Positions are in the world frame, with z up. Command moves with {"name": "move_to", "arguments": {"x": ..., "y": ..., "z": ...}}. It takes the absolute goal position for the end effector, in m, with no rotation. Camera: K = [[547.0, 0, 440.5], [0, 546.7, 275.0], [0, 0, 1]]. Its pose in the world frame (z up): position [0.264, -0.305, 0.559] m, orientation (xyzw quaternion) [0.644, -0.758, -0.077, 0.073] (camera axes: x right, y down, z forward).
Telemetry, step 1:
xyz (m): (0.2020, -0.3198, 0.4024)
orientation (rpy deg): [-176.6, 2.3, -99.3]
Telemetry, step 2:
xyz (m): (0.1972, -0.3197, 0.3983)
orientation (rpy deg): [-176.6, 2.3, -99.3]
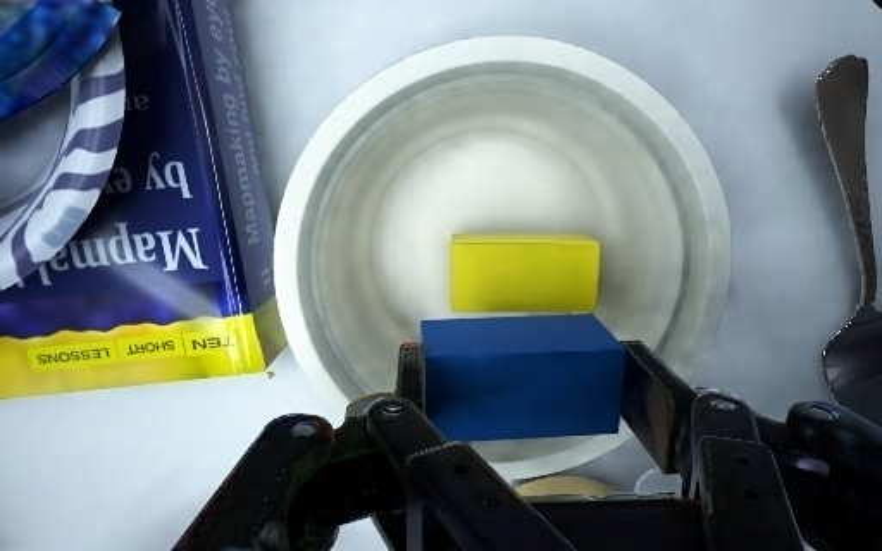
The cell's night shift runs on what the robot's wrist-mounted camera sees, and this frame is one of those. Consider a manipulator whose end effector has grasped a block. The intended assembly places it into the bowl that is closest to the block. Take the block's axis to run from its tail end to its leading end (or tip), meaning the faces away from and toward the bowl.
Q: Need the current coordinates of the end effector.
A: (0.1972, -0.3197, 0.3983)
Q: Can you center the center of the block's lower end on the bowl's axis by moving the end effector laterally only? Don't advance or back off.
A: {"name": "move_to", "arguments": {"x": 0.2230, "y": -0.3232, "z": 0.3983}}
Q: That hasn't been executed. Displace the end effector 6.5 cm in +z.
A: {"name": "move_to", "arguments": {"x": 0.1972, "y": -0.3197, "z": 0.4633}}
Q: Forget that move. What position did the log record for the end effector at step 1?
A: (0.2020, -0.3198, 0.4024)
